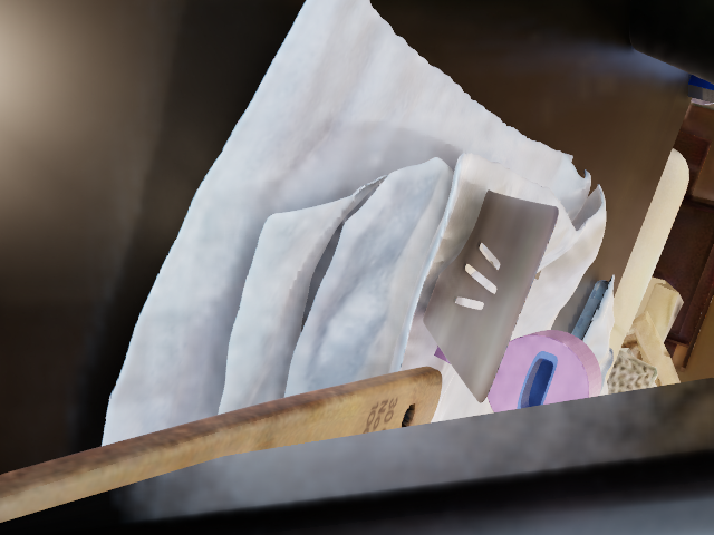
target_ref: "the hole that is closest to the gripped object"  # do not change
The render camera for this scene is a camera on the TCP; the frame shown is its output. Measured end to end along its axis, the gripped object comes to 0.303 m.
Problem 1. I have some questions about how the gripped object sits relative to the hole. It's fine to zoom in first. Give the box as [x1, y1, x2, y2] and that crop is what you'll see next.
[250, 165, 620, 535]
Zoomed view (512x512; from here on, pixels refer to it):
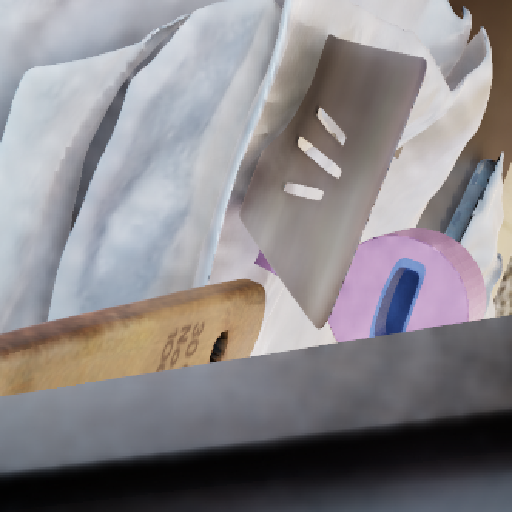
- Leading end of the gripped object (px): [244, 328]
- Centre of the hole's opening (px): [395, 307]
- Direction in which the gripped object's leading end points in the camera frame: [0.44, 0.01, 0.90]

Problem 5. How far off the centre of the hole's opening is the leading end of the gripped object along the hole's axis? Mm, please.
Unclear from nearly end-on: probably 98 to 132 mm. A side view would settle it.
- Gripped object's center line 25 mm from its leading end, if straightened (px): [197, 348]
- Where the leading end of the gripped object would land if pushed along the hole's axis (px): [370, 277]
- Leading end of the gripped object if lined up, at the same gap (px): [277, 370]

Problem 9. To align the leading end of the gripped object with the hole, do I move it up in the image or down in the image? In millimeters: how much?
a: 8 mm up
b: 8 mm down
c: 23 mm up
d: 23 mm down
b

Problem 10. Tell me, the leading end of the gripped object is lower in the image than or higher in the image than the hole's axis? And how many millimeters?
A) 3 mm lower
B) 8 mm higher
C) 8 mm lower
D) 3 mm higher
B

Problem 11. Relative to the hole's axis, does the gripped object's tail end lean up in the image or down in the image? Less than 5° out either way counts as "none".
none

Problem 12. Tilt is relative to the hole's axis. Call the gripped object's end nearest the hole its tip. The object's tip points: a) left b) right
b

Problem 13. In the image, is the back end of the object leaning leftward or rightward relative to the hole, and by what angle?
Leftward, 2°

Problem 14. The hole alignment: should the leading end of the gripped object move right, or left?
Right

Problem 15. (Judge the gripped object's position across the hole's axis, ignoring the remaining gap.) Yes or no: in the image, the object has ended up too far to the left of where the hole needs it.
Yes
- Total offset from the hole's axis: 10 mm
